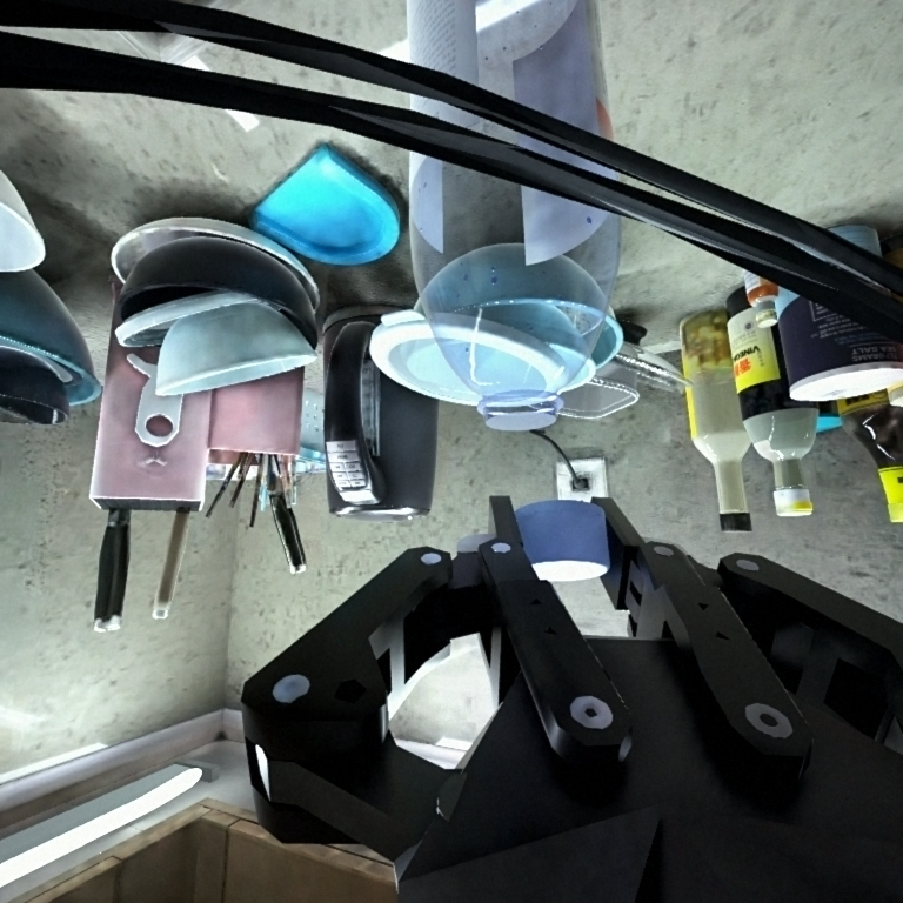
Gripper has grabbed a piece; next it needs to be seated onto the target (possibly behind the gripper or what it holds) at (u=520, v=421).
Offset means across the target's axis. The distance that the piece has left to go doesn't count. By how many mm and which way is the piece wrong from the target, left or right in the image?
10.6 mm right
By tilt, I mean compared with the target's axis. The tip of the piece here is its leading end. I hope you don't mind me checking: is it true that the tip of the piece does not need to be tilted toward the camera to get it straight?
No
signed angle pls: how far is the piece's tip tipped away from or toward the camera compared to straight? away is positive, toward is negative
+15°
